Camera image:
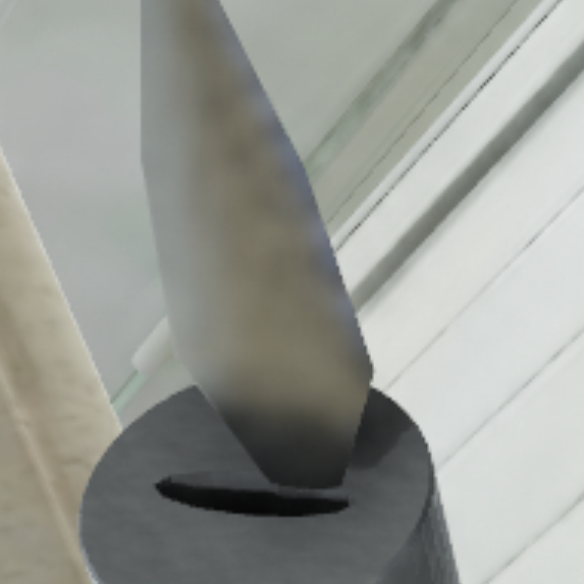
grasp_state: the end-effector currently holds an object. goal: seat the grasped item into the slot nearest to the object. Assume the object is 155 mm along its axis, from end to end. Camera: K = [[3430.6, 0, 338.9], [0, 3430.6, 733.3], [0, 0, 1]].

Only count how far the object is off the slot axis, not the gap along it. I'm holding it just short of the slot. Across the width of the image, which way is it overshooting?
To the right.
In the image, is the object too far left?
No
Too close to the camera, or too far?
Too close.
